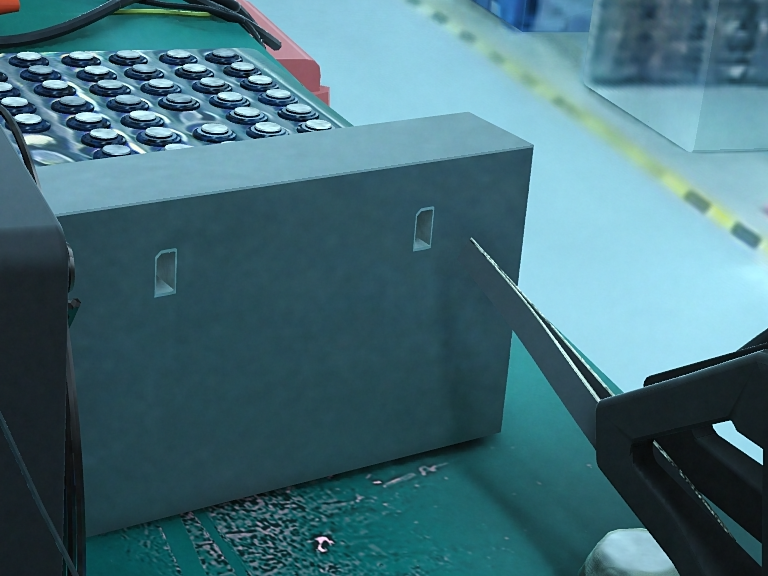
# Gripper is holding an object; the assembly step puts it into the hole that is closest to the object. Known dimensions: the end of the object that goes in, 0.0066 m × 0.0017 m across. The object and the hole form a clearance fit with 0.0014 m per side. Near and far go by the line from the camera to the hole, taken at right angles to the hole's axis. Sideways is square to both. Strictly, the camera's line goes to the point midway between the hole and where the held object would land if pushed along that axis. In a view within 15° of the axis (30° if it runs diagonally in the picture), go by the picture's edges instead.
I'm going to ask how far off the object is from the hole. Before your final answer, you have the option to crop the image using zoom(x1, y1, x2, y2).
zoom(360, 160, 580, 380)
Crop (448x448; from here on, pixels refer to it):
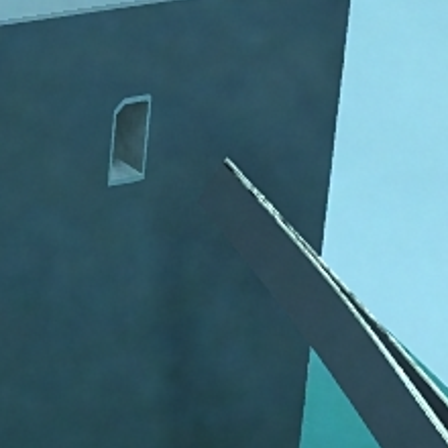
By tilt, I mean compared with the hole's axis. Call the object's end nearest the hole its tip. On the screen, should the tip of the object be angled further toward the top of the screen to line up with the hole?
No
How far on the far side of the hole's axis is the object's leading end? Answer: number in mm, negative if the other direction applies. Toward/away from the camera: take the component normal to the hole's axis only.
-1.0
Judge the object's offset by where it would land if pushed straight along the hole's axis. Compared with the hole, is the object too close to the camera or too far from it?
Too close
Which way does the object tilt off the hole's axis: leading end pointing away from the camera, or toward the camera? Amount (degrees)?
12.9° toward
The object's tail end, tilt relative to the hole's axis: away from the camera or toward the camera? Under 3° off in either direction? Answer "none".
Away
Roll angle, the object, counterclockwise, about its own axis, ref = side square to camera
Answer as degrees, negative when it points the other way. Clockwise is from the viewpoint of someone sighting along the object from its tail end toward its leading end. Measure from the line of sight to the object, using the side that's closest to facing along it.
32.2
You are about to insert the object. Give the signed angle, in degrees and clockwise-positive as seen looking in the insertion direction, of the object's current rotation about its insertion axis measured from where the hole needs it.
+14.7°
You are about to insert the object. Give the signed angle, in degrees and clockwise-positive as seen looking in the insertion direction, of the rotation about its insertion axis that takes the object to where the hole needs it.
-14.7°
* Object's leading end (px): x=211, y=178
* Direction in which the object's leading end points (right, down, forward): [-0.49, -0.68, 0.55]
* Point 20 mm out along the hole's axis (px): x=229, y=202
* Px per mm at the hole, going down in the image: 8.6
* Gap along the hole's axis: 16.6 mm
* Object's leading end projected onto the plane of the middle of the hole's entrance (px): x=129, y=127
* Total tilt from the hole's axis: 21.2°
